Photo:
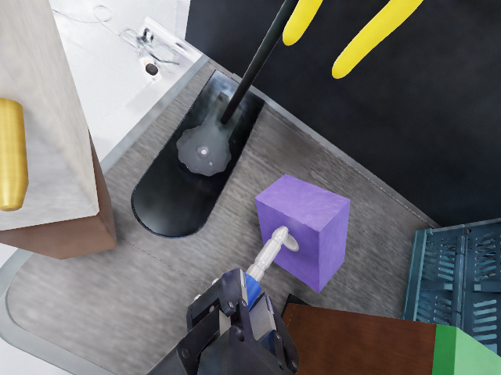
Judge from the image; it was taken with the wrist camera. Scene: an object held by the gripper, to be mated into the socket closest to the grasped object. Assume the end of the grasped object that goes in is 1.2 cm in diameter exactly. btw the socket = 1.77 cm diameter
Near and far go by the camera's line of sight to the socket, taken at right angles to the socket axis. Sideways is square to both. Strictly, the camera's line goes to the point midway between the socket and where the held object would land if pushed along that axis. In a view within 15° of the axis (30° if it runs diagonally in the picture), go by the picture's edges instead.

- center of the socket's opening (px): (288, 241)
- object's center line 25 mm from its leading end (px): (270, 250)
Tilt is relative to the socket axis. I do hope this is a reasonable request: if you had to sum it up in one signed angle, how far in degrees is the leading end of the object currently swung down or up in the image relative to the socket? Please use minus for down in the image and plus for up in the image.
+11°
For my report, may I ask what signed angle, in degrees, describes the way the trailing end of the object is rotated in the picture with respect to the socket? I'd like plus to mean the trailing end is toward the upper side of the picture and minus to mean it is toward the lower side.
-11°
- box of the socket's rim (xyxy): [281, 233, 296, 249]
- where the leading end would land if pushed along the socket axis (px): (286, 227)
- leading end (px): (284, 228)
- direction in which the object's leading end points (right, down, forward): [0.55, -0.63, 0.54]
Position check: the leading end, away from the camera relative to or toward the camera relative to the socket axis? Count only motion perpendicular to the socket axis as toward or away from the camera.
toward
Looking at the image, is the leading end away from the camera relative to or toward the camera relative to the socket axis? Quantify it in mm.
15.2 mm toward
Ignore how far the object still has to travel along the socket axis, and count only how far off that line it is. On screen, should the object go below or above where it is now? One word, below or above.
below
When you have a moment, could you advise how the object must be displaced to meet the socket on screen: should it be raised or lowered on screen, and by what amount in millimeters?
Lowered, 10.4 mm
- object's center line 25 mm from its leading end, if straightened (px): (265, 246)
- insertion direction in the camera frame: [0.70, -0.51, 0.50]
